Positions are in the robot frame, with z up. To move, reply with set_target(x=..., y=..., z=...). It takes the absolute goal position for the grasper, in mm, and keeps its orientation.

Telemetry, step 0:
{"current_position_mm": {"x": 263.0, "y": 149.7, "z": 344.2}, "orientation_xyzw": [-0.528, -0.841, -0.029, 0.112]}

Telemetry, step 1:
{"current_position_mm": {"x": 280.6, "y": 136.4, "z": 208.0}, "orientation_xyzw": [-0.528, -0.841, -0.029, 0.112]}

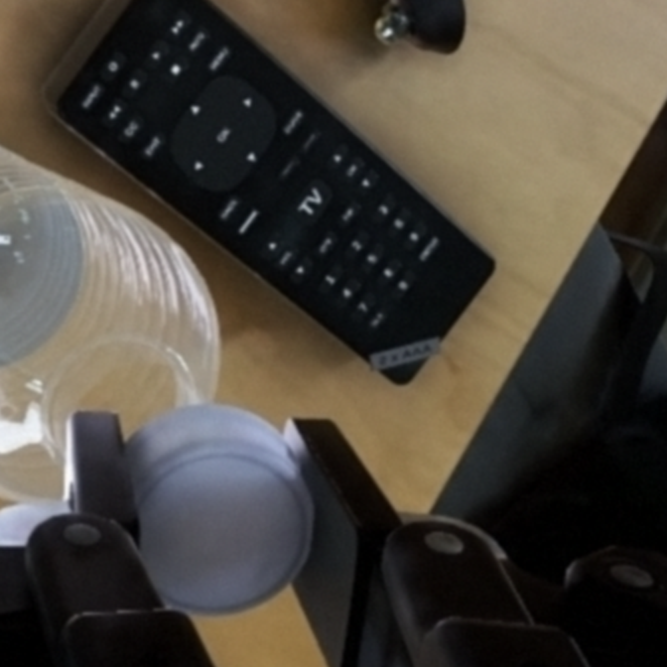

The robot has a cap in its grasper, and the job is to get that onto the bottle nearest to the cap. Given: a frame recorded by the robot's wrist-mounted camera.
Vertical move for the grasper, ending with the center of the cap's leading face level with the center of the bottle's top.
set_target(x=280.6, y=136.4, z=178.0)
